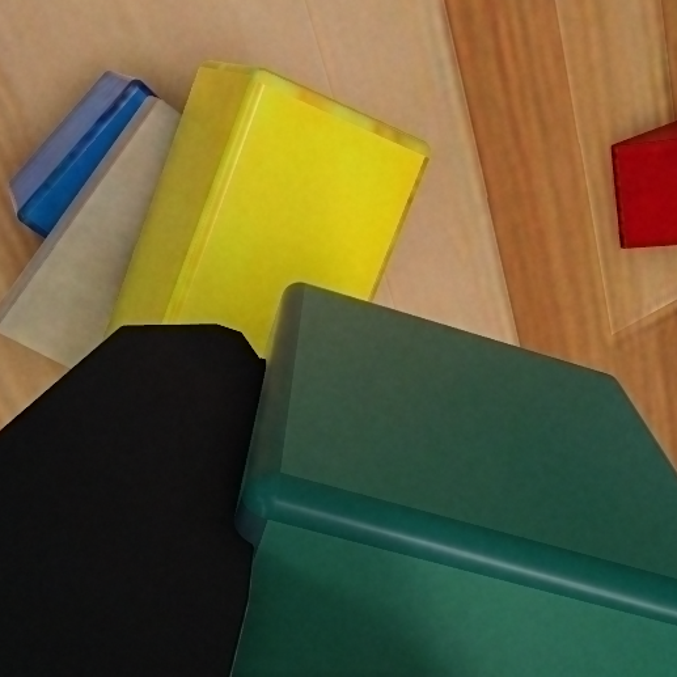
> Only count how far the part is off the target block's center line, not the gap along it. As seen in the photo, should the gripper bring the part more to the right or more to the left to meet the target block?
It should bring it more to the right.
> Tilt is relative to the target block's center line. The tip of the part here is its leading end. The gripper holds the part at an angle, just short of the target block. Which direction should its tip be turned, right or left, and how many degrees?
Left, 24 degrees
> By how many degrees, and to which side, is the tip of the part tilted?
24° to the right
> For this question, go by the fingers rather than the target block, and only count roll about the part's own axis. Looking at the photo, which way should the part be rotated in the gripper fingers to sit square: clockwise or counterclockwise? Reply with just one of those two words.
clockwise
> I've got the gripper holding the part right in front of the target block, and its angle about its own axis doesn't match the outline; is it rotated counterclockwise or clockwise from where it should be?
It's rotated 6° counterclockwise from where it should be.
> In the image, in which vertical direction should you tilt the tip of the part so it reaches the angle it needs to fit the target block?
Down
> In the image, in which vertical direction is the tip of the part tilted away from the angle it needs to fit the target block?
Up
